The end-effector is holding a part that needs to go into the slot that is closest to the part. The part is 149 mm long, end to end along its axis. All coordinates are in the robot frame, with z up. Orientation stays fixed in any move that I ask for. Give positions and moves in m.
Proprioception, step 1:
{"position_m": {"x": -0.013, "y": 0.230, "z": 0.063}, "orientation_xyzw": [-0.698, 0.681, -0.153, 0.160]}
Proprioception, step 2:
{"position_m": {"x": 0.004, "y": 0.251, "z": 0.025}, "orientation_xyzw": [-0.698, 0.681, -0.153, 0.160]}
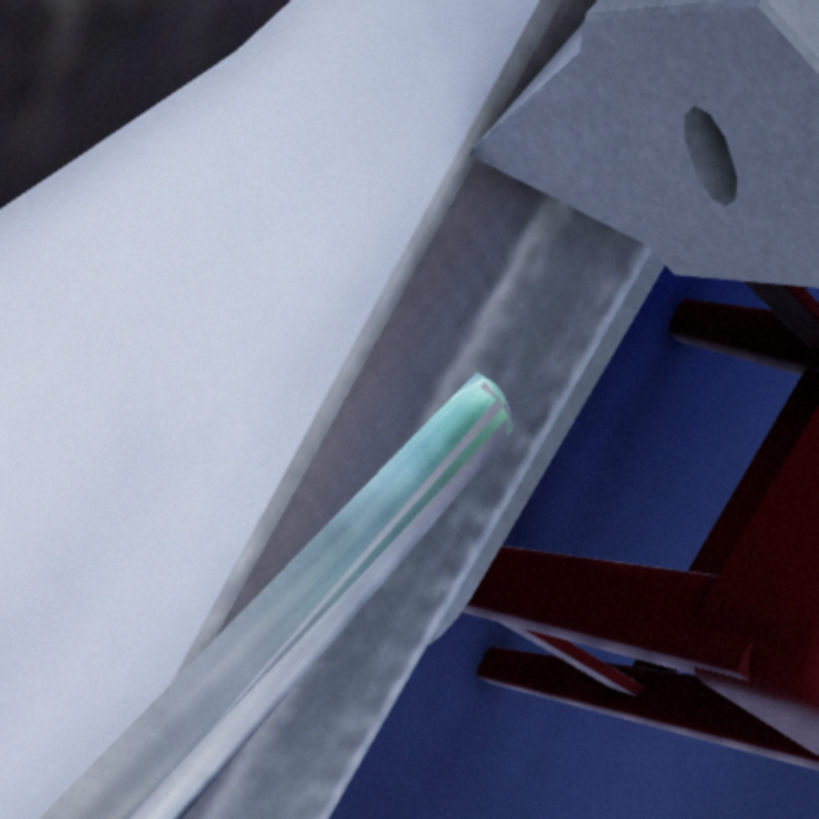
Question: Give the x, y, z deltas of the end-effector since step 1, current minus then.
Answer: {"x": 0.017, "y": 0.021, "z": -0.038}

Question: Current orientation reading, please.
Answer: [-0.698, 0.681, -0.153, 0.160]
